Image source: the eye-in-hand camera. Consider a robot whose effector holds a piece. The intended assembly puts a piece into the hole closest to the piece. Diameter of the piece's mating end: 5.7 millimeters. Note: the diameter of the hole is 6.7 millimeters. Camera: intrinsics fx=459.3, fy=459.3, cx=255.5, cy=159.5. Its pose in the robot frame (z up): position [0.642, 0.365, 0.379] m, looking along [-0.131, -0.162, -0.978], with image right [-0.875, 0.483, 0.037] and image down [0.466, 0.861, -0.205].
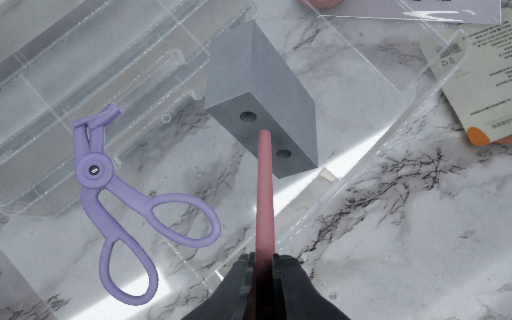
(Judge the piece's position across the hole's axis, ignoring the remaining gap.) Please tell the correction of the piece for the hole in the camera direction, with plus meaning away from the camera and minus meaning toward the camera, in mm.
-2.5 mm
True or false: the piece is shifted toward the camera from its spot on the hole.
False
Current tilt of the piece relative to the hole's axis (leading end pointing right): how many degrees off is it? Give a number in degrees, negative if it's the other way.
-1
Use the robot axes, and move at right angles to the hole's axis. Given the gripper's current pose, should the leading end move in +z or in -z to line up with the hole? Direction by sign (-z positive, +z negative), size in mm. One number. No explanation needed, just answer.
-2.1
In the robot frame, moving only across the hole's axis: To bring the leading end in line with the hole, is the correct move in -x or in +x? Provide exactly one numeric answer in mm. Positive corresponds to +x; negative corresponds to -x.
5.3
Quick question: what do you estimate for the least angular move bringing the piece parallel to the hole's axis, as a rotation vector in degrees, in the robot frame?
[1, 0, -1]
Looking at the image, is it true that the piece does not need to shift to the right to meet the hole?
Yes
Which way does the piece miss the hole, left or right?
right
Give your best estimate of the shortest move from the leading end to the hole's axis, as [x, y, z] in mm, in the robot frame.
[5.3, -4.2, 2.1]
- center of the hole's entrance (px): [248, 116]
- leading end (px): [264, 132]
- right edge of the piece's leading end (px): [270, 132]
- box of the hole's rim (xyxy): [239, 111, 256, 122]
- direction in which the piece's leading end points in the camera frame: [0.01, -0.83, 0.55]
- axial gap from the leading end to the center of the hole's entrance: 5.3 mm
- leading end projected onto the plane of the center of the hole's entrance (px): [264, 121]
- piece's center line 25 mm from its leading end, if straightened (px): [263, 187]
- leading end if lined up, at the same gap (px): [247, 127]
